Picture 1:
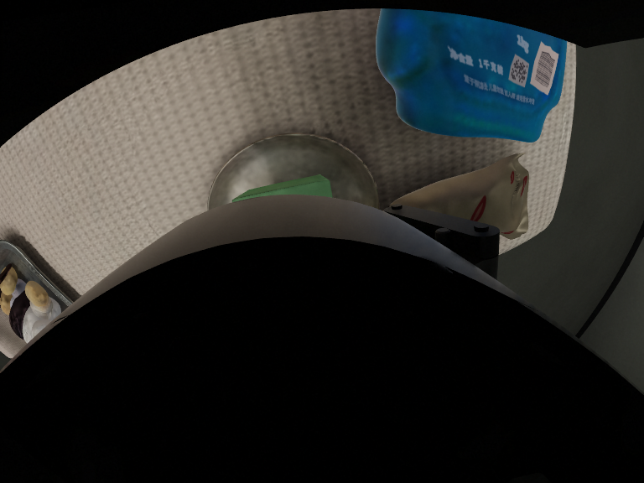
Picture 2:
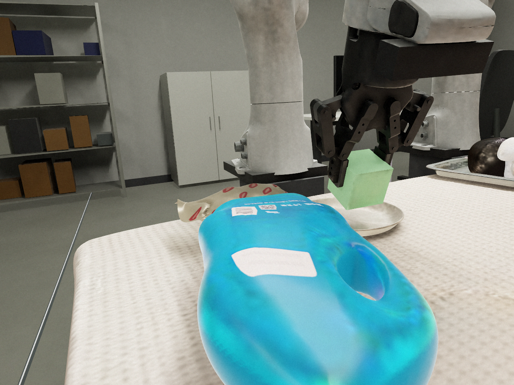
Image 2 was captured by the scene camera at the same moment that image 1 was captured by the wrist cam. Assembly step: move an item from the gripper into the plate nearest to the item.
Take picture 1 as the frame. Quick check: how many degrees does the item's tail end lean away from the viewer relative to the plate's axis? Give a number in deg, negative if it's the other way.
-20.2

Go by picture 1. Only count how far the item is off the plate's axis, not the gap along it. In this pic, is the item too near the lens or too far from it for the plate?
Too near

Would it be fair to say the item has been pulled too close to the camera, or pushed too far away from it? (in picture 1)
pulled

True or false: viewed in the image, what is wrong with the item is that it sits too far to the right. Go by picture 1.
False

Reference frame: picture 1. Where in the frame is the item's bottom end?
[291, 217]

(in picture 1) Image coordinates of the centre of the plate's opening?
[294, 219]

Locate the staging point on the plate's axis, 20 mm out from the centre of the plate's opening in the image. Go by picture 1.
[295, 234]

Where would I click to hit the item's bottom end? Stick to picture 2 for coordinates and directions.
[354, 195]

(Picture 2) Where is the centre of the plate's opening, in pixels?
[346, 211]

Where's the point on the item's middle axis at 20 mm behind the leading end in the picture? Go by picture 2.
[357, 182]

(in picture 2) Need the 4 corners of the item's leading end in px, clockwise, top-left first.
[326, 187], [361, 182], [383, 203], [346, 210]

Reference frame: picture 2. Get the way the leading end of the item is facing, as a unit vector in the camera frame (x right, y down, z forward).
[-0.03, 0.83, 0.56]

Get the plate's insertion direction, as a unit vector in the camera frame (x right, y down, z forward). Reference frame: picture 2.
[0.05, 0.97, 0.25]

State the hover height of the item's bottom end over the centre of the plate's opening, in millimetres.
25

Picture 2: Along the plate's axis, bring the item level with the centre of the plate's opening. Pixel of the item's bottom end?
[354, 215]

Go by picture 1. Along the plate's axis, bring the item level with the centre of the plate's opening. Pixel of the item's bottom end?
[290, 199]

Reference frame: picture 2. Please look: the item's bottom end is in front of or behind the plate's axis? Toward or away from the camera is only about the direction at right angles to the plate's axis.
in front

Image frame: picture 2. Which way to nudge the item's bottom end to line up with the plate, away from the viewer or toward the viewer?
away
